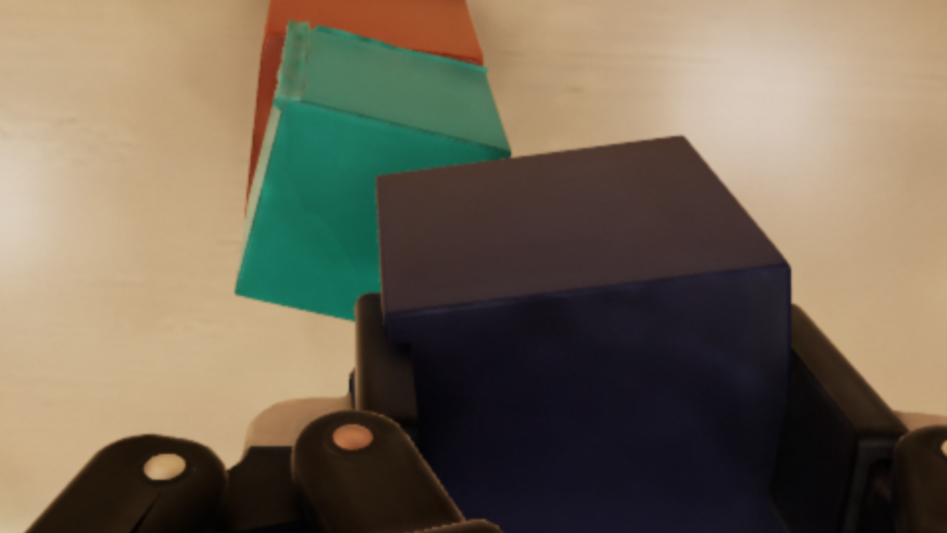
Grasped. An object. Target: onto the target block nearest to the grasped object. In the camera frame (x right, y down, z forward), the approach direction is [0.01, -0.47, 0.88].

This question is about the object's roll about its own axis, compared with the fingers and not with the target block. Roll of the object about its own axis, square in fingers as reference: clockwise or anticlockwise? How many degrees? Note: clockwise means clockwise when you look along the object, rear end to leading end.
anticlockwise, 9°
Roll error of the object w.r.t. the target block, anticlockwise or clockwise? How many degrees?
anticlockwise, 23°
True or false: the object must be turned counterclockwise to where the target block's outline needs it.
False
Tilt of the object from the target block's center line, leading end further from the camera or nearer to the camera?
further
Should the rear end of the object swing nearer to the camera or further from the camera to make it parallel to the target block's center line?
further
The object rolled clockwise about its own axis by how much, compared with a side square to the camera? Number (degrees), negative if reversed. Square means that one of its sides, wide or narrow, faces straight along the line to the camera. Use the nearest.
12
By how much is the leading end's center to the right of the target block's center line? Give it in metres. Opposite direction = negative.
0.0291
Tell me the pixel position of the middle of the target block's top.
(365, 225)
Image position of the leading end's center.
(540, 291)
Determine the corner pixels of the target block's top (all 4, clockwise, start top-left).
(275, 93), (514, 150), (445, 344), (225, 295)
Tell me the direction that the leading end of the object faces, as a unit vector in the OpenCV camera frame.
[0.02, -0.40, 0.92]
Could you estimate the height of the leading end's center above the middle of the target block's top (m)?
0.0326 m
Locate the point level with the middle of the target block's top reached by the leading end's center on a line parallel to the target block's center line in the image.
(514, 205)
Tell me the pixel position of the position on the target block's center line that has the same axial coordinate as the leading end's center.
(368, 313)
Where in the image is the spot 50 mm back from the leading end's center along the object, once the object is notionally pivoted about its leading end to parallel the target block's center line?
(597, 486)
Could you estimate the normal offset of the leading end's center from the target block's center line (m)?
0.0291 m
